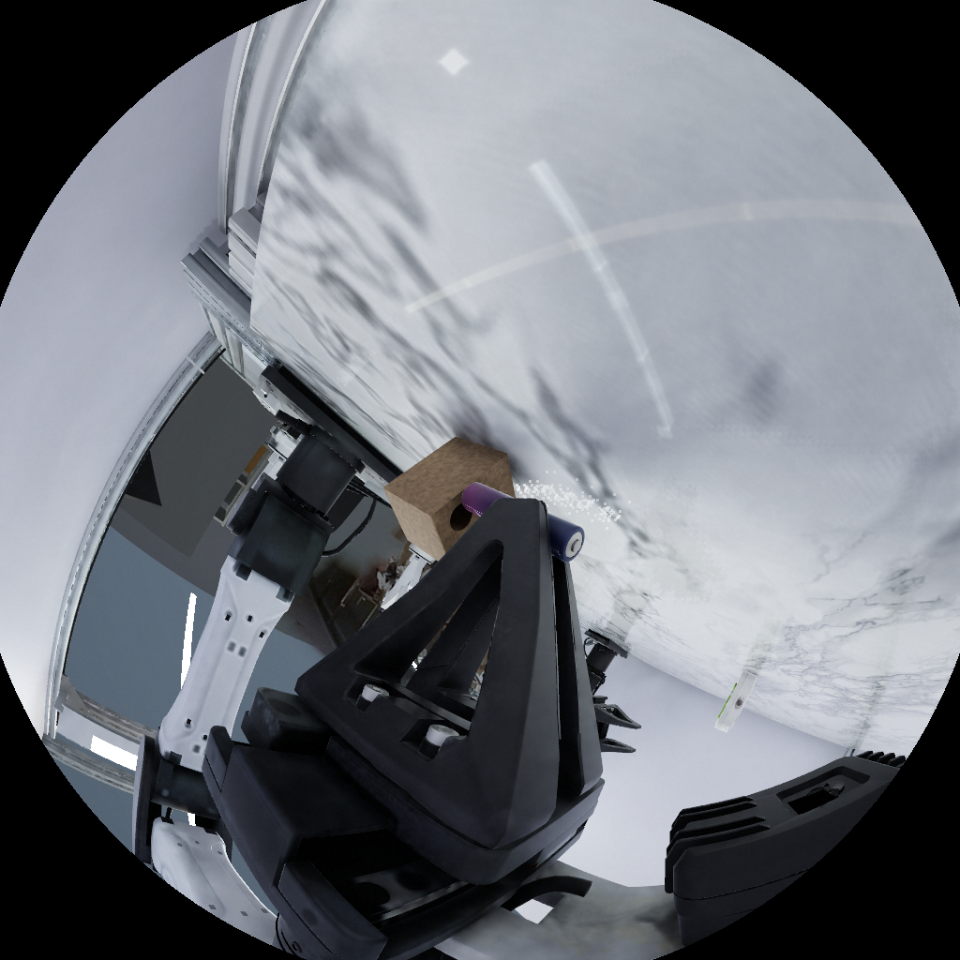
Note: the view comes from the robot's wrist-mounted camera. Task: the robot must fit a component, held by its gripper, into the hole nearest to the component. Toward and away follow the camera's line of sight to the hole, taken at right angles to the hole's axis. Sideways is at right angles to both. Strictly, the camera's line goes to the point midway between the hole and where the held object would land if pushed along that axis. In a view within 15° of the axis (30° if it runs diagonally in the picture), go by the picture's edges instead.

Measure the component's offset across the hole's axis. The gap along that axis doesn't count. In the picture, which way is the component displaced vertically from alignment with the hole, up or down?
Up
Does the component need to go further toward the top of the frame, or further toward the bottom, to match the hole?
Further toward the bottom
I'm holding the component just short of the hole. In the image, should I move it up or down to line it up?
down
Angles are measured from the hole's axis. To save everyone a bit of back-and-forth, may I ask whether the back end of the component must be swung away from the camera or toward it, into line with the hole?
Away
